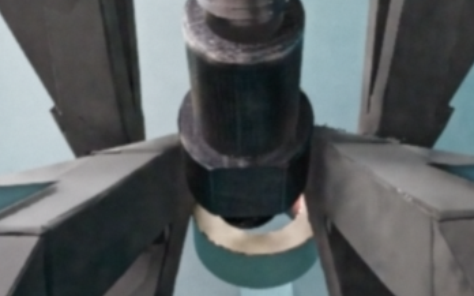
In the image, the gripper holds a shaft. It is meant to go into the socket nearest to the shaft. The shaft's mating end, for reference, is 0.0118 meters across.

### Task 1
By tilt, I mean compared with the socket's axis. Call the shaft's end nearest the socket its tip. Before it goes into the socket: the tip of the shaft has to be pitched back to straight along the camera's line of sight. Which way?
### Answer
Toward the lens
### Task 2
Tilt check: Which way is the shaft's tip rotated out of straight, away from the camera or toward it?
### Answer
The tip is rotated 14° away from the camera.
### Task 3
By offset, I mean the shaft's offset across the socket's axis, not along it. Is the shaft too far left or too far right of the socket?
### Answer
left
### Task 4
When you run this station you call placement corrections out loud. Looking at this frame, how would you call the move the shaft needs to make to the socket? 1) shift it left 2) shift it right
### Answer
2
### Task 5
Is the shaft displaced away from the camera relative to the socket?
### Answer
No
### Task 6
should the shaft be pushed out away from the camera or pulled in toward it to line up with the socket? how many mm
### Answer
pushed out away from the camera, 4.2 mm
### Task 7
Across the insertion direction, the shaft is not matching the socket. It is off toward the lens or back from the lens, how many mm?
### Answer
Toward the lens, 4.2 mm.
